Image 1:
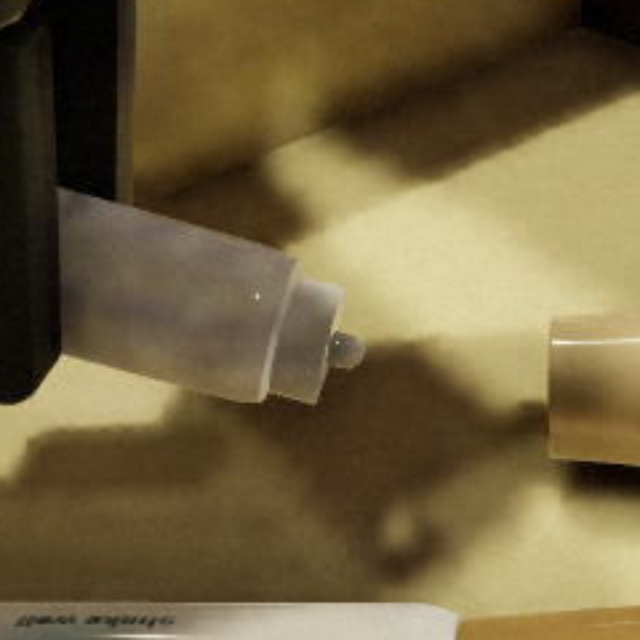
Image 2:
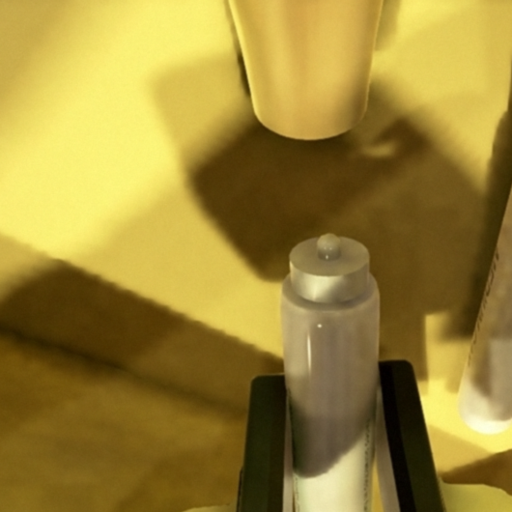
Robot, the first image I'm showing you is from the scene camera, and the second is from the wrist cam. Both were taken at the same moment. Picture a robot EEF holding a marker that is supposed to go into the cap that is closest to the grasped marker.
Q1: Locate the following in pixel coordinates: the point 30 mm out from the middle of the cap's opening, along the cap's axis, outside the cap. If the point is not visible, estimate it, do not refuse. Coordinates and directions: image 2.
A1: (316, 256)

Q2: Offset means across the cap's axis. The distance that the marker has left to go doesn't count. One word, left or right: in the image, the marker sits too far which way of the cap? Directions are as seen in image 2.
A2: right

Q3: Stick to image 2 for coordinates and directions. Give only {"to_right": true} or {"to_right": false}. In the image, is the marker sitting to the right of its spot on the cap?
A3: {"to_right": true}

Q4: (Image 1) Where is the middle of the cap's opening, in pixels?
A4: (551, 387)

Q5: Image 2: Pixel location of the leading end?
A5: (328, 234)

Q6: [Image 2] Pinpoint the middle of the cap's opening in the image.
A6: (310, 104)

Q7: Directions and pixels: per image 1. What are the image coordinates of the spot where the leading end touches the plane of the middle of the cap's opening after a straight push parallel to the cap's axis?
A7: (549, 355)

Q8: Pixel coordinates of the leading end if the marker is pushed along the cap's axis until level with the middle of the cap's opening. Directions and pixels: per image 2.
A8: (327, 131)

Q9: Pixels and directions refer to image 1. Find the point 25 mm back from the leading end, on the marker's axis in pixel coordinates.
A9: (131, 291)

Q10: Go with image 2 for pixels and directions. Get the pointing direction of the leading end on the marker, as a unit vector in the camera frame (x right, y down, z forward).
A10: [-0.01, -0.81, -0.58]

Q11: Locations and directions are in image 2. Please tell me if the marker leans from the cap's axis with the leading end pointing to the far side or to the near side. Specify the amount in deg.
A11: far side, 19°

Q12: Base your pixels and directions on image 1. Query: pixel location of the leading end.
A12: (363, 355)

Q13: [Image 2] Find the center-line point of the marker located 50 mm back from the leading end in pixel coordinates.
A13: (333, 454)

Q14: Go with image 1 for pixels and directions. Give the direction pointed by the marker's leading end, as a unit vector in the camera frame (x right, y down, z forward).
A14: [0.96, 0.27, -0.03]

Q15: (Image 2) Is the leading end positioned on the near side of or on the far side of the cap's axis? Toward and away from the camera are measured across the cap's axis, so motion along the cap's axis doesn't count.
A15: near side

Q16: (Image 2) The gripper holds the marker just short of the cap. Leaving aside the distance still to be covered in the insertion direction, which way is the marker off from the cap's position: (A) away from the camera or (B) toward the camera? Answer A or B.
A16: B

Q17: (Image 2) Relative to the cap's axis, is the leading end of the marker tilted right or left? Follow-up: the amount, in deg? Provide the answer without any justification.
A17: 0°

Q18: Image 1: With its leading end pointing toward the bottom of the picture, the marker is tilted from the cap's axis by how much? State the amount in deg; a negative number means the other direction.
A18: 15

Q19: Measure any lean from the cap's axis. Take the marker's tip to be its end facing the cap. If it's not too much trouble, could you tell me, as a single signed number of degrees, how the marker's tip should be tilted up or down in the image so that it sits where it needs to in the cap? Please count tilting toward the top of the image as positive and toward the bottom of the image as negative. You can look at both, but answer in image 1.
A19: +15°
